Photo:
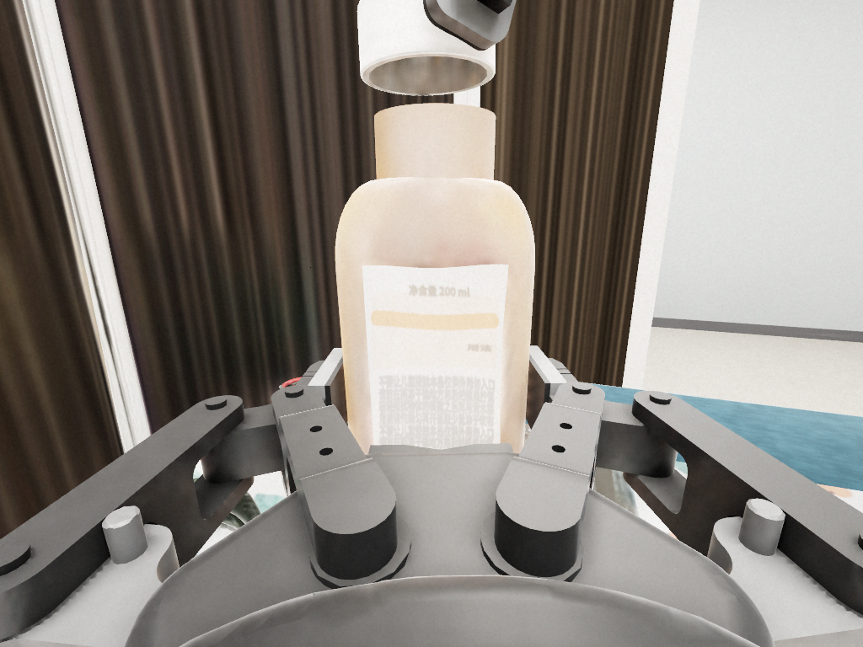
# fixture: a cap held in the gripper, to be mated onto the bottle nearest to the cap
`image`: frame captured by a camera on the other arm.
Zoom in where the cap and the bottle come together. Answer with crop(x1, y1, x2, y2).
crop(310, 0, 540, 230)
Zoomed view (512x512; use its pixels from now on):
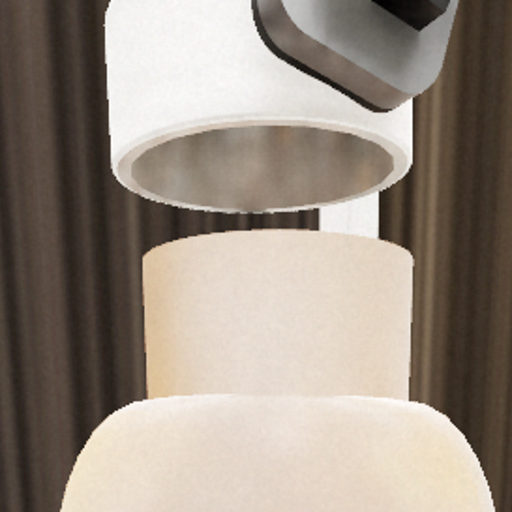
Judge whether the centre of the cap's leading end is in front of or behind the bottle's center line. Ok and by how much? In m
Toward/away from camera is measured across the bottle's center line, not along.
Behind, 0.0054 m
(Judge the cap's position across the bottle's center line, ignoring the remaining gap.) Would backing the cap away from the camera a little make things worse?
Yes
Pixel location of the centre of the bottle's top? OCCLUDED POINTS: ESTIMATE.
(277, 264)
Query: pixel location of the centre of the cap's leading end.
(262, 173)
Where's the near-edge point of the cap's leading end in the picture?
(260, 117)
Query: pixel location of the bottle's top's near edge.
(278, 228)
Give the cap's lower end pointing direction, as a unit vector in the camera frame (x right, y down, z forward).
[0.03, 0.96, 0.28]
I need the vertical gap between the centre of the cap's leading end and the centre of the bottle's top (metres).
0.0127 m
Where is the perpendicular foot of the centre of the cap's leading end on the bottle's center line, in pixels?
(276, 159)
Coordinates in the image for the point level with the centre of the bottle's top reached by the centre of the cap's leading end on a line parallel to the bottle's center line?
(263, 273)
